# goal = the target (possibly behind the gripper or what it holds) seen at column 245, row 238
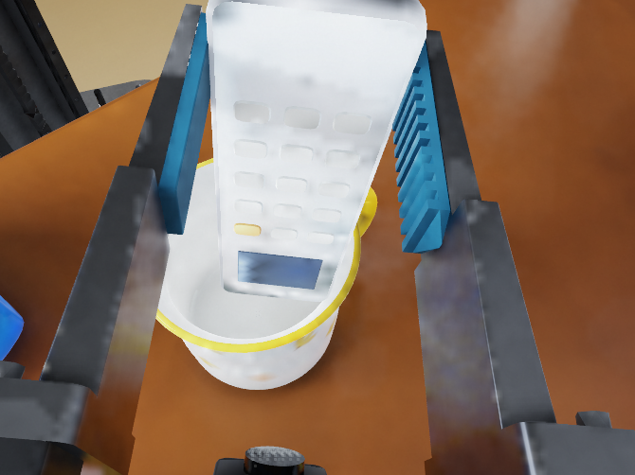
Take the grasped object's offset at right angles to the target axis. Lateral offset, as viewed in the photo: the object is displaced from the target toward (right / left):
Right
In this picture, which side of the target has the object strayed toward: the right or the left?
It has strayed toward the right.
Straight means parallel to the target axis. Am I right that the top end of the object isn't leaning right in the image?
No
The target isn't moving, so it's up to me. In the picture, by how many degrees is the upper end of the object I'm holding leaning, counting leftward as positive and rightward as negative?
-6°
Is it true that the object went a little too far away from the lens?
No
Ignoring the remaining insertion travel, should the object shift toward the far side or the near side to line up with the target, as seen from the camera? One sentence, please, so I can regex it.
It should shift toward the far side.
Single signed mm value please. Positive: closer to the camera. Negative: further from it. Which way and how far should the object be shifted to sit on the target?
-27
